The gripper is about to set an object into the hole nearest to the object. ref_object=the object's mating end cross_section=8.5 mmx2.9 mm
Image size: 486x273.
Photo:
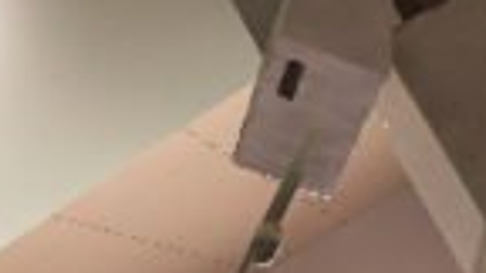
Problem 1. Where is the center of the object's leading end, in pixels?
(316, 132)
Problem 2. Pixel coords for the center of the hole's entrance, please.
(290, 80)
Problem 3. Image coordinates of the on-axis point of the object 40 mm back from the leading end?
(262, 239)
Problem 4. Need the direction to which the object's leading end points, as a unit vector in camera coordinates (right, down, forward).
[0.22, -0.57, 0.79]
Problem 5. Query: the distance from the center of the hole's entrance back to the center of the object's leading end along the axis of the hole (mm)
16.1 mm
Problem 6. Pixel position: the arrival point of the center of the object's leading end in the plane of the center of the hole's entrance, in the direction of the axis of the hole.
(322, 93)
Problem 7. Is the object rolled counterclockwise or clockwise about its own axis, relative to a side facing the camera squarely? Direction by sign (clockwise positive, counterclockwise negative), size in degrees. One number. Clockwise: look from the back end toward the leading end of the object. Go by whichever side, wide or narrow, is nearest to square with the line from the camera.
-1
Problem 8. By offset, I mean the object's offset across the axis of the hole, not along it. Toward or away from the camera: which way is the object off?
Away from the camera
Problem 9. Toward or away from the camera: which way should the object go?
Toward the camera
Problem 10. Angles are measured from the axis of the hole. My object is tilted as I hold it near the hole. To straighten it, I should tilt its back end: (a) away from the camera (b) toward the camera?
a
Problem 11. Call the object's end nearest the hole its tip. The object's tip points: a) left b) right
b
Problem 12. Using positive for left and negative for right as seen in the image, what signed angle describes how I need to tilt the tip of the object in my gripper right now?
9°
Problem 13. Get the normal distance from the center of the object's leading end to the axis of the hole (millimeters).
7.7 mm
